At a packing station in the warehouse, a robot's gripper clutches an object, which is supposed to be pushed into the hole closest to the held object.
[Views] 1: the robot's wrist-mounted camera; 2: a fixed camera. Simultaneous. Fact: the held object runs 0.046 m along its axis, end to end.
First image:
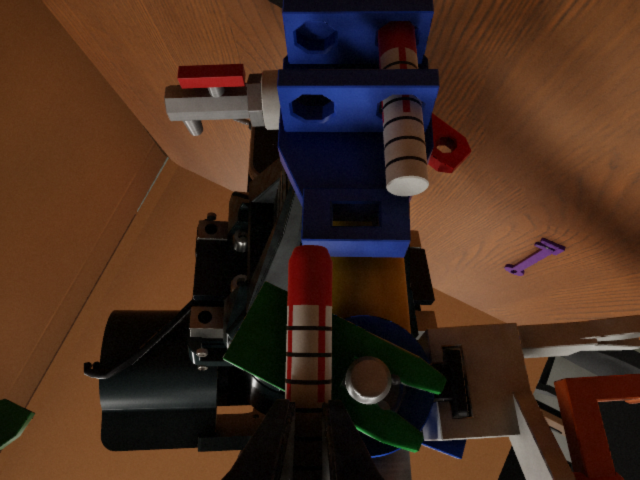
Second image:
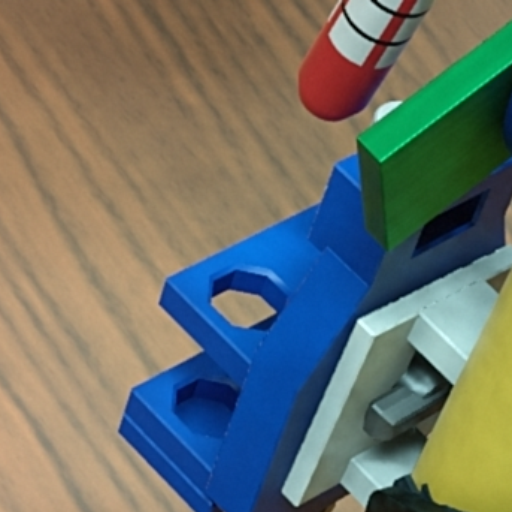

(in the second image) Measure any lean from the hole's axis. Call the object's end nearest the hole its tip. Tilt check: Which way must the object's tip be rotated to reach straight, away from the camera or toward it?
The tip must be rotated 6° toward the camera.
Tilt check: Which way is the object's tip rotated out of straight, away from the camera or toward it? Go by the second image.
The tip is rotated 6° away from the camera.
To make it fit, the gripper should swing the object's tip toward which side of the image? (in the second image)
Right
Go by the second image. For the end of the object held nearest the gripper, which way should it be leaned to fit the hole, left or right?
left
